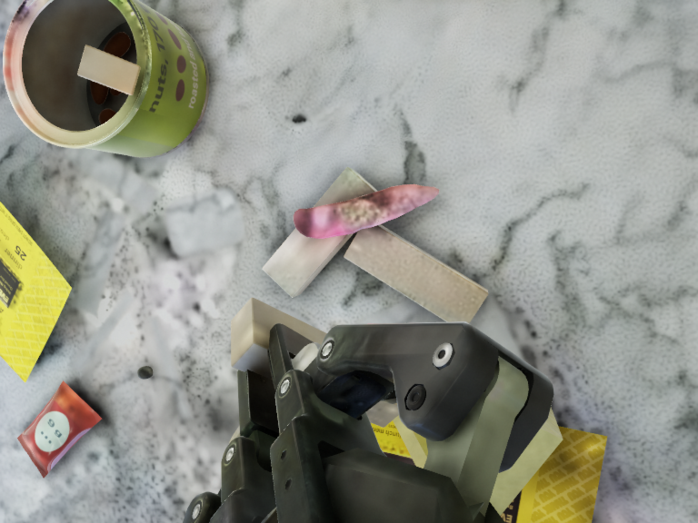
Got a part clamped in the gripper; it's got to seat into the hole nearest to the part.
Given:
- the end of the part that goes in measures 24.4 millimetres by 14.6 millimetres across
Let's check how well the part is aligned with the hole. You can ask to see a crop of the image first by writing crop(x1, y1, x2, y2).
crop(130, 123, 530, 523)
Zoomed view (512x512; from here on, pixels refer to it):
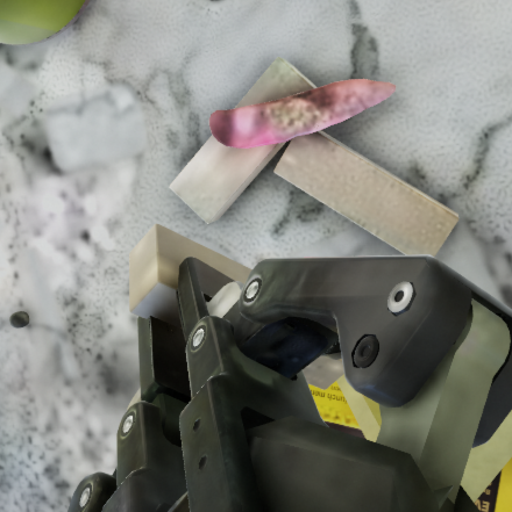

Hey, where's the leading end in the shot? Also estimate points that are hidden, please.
[331, 349]

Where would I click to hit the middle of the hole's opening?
[385, 398]

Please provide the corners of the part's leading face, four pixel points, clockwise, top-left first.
[309, 334], [336, 309], [355, 366], [325, 391]

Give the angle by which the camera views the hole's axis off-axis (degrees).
50

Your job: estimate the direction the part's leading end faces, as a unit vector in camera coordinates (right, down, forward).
[0.75, 0.44, 0.50]

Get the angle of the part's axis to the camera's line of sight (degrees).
50

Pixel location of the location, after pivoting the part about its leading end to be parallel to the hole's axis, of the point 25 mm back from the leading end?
[272, 323]

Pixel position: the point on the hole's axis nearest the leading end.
[319, 371]

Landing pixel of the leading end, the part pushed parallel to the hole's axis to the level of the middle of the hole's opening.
[396, 377]

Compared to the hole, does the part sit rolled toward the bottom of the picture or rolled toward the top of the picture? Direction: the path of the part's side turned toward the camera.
Down

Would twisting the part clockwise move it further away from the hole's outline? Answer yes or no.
Yes

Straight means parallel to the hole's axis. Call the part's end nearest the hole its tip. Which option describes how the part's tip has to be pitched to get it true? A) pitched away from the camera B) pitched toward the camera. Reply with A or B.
B

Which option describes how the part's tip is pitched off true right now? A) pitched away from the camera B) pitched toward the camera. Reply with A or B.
A

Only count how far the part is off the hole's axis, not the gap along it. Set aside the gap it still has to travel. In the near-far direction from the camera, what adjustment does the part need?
Move it farther from the camera.

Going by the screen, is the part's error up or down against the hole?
The error is up on the screen.
